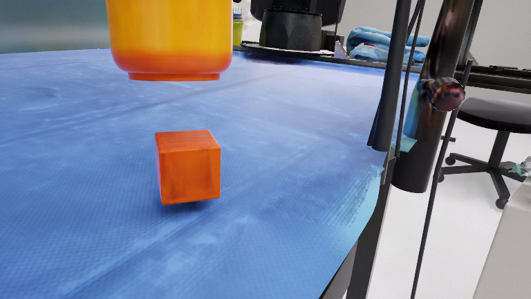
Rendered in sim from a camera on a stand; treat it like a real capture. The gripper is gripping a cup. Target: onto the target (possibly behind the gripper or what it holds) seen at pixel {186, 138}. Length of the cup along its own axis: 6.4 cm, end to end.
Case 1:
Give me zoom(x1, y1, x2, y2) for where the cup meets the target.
zoom(70, 0, 280, 210)
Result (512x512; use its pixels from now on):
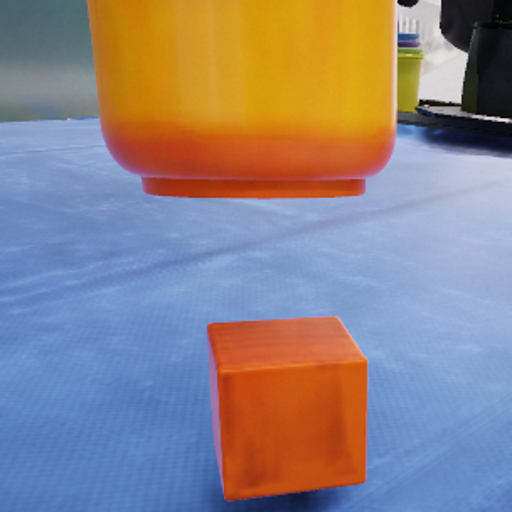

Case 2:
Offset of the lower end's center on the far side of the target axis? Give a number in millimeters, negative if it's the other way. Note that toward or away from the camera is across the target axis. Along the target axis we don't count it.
+8.1

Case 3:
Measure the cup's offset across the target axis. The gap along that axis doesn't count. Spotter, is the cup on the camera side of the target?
No

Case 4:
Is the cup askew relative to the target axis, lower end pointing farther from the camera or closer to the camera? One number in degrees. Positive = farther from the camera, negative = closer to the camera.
-8

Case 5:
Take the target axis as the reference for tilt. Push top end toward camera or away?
toward

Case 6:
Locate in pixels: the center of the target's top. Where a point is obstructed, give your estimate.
[284, 339]

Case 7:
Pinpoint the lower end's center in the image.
[257, 193]

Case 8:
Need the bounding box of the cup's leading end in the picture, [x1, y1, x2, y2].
[142, 188, 366, 198]

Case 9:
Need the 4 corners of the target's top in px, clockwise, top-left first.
[204, 321], [339, 313], [370, 358], [215, 370]

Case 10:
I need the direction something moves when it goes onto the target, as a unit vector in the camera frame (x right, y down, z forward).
[-0.06, 0.93, 0.36]

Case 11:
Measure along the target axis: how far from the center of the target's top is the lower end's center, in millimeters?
24.8 mm

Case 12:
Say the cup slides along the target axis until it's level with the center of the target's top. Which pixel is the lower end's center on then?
[262, 325]
